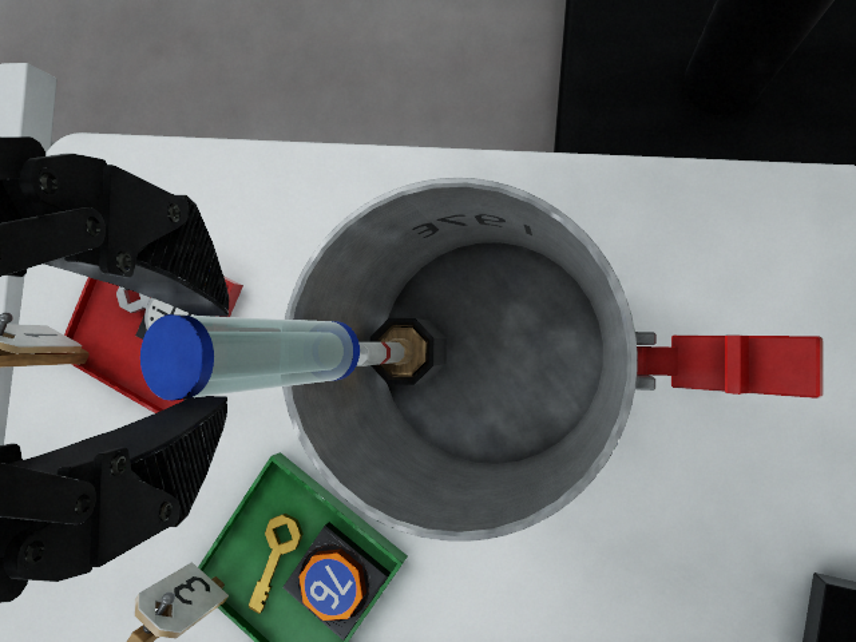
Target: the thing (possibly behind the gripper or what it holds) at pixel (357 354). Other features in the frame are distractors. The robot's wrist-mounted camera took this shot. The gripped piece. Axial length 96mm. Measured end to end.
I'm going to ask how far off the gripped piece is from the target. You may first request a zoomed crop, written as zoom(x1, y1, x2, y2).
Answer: zoom(250, 300, 390, 440)
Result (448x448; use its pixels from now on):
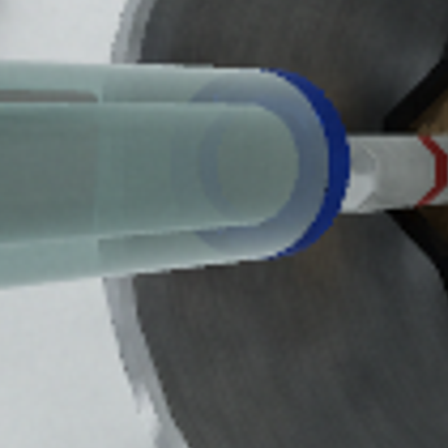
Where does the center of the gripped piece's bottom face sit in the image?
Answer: (270, 163)
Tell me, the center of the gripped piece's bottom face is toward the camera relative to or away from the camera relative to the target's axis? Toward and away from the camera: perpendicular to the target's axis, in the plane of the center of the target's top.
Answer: away
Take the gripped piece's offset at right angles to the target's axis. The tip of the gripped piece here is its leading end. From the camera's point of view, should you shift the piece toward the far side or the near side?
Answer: The near side
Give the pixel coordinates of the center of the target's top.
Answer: (341, 173)
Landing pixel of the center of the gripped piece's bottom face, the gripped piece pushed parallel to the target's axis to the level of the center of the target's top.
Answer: (305, 161)
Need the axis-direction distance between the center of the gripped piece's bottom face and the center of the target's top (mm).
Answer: 14.2
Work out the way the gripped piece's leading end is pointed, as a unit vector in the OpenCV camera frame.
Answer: [0.41, 0.02, 0.91]
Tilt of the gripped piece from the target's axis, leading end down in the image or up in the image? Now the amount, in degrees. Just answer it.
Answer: 0°
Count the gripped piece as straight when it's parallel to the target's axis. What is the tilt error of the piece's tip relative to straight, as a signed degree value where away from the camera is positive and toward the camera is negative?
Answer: -11°
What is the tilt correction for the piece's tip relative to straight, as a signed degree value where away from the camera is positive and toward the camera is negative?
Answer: +11°
